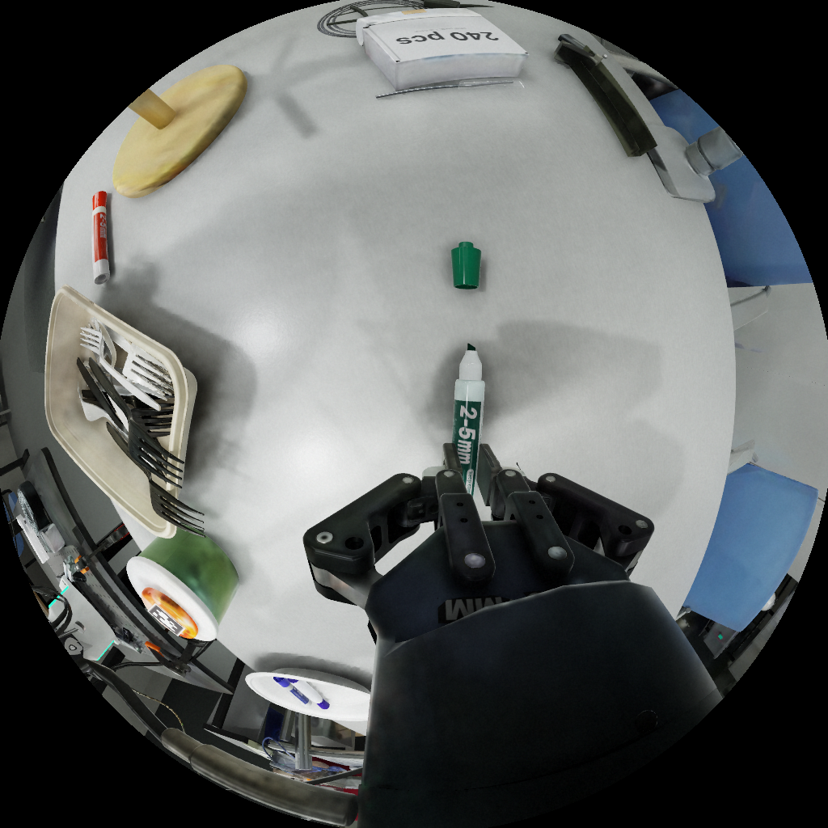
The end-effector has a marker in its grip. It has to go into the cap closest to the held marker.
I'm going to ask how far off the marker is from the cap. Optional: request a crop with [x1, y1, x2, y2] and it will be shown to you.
[370, 230, 530, 390]
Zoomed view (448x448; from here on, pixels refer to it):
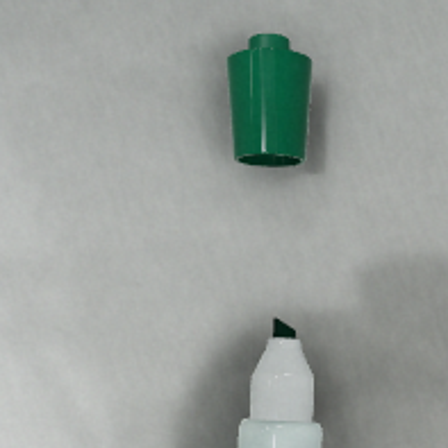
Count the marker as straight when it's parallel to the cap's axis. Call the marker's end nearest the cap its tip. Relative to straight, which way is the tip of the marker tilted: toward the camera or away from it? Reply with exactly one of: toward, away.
away
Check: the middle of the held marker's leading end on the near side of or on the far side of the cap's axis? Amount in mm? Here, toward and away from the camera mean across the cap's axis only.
Hard to tell from this view: somewhere between 12 mm to the near side and 1 mm to the near side. I'd look again from closer, or from another side.
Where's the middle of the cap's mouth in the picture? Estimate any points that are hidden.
(269, 160)
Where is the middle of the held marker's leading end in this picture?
(280, 317)
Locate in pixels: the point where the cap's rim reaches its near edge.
(269, 154)
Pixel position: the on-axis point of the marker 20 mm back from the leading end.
(276, 412)
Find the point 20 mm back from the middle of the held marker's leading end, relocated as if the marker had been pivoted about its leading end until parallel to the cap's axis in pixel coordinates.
(277, 411)
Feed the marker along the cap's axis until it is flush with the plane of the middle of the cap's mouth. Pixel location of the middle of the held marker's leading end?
(283, 157)
